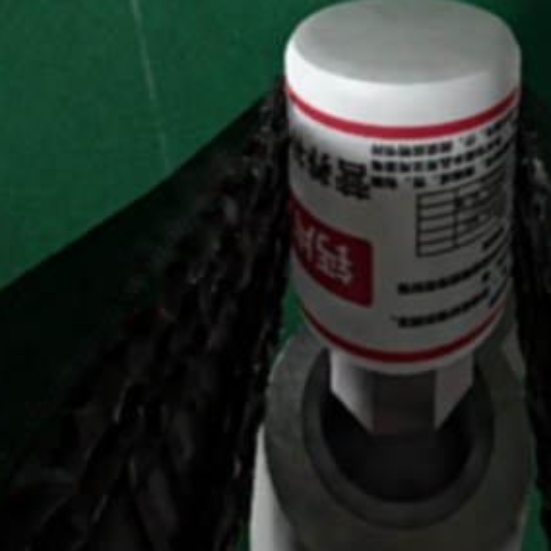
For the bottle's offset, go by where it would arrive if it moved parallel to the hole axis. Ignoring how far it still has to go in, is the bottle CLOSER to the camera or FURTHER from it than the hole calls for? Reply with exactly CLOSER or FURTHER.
FURTHER
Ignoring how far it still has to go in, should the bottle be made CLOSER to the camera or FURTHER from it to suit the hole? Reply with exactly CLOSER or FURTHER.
CLOSER
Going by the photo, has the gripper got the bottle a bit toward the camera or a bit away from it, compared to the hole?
A bit away from the camera, 4.4 mm.
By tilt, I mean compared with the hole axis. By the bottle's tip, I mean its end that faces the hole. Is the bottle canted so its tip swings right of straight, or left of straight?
Right
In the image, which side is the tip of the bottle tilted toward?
Right
